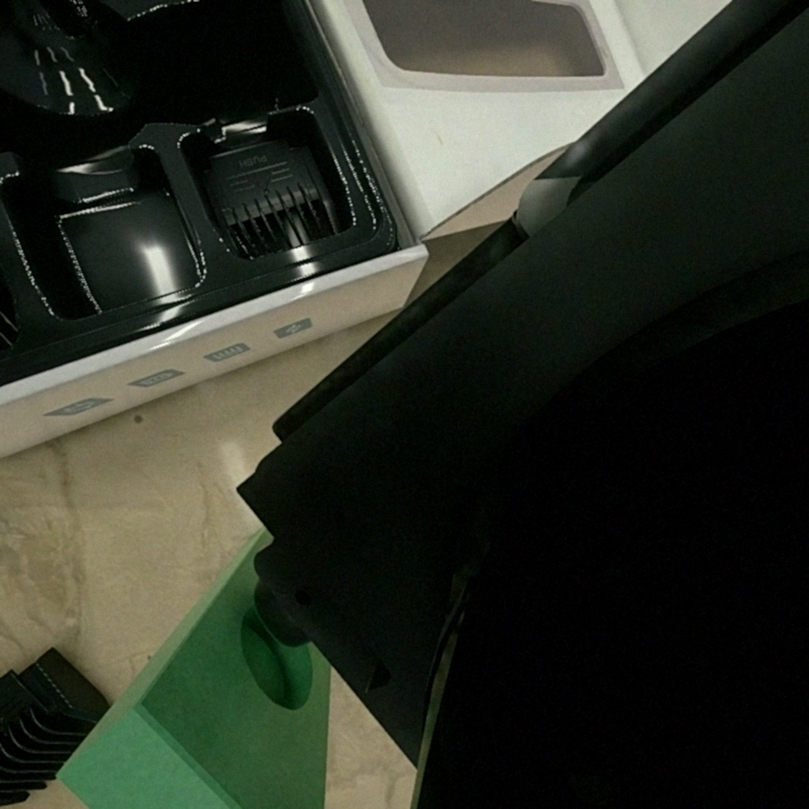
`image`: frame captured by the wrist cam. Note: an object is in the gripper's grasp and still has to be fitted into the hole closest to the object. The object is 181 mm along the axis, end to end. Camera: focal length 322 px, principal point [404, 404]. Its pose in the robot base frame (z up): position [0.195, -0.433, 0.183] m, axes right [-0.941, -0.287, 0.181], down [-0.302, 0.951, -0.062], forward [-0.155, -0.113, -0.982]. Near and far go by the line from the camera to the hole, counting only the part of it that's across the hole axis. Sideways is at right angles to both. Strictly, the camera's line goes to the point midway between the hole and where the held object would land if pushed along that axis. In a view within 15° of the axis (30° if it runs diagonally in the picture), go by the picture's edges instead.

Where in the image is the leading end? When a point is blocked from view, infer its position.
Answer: [270, 617]

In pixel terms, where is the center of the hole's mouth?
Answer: [279, 648]

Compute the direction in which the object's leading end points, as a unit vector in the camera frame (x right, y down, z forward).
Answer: [-0.76, 0.59, -0.28]

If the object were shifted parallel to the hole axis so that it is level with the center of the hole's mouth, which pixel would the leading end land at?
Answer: [264, 622]

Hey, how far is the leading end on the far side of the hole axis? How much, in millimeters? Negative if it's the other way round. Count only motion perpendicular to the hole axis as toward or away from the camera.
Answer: 0.7

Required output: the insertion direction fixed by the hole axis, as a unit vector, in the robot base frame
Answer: [0.55, 0.83, 0.00]

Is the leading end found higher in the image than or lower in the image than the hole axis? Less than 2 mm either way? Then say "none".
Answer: Higher

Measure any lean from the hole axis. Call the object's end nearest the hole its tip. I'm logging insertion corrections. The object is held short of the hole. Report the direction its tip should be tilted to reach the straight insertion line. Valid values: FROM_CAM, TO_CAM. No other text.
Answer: FROM_CAM

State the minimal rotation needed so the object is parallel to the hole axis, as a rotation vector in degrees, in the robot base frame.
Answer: [-5, 3, 2]

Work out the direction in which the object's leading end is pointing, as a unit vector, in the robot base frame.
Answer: [0.58, 0.81, 0.10]

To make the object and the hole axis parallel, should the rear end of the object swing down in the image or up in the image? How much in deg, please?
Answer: 0°
